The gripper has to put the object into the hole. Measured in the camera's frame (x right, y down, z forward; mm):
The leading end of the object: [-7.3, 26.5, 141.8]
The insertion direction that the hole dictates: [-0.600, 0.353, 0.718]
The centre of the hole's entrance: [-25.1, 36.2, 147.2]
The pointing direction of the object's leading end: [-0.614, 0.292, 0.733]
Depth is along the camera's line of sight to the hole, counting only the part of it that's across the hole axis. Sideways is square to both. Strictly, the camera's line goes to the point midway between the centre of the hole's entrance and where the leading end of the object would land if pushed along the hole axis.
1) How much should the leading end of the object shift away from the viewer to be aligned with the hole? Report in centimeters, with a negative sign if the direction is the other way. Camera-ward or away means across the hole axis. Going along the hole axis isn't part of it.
-1.1
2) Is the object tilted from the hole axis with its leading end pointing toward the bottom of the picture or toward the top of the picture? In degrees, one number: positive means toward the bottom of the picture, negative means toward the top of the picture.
-4
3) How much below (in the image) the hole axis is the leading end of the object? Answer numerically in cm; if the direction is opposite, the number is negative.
-0.2
